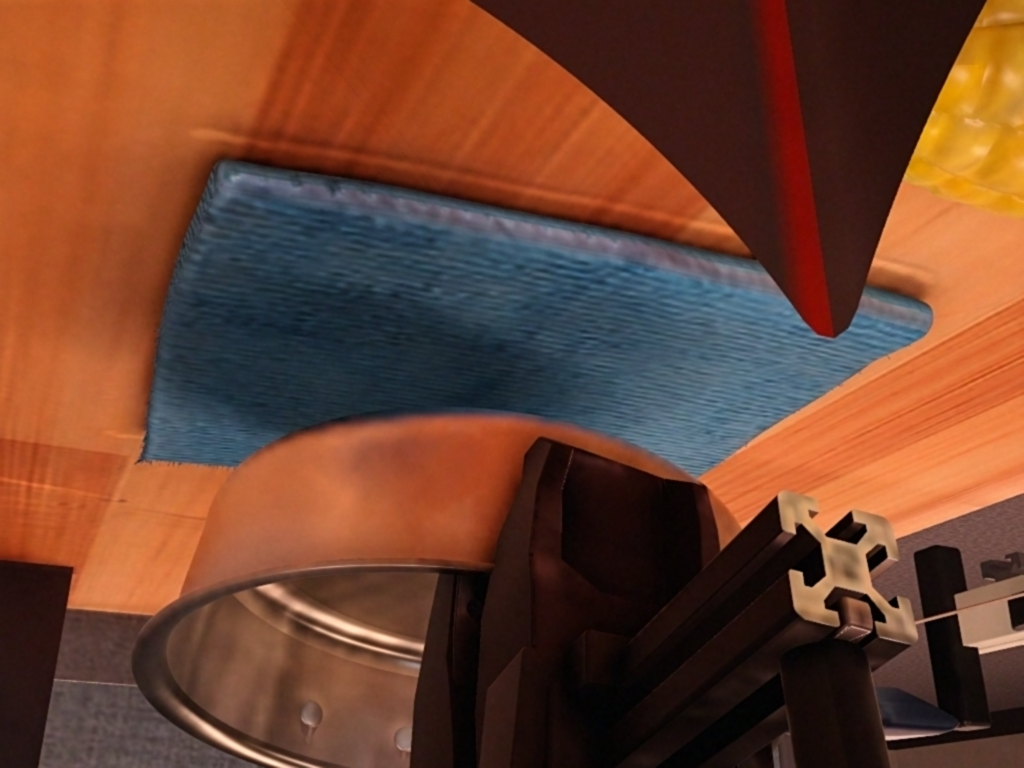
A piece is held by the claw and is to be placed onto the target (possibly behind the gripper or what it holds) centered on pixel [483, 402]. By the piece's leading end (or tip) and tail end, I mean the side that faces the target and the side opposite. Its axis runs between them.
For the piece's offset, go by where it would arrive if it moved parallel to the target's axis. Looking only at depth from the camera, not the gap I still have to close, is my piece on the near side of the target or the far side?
It's on the far side.
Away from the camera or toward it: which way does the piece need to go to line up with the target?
toward
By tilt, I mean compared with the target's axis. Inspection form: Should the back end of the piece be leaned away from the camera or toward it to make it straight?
The back end should be leaned 12.3° away from the camera.
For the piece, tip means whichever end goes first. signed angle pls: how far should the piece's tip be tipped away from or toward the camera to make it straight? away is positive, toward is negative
-12.3°
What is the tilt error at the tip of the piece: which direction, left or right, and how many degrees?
Right, 4.6°
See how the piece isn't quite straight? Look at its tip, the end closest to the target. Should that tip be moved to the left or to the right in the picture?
Left
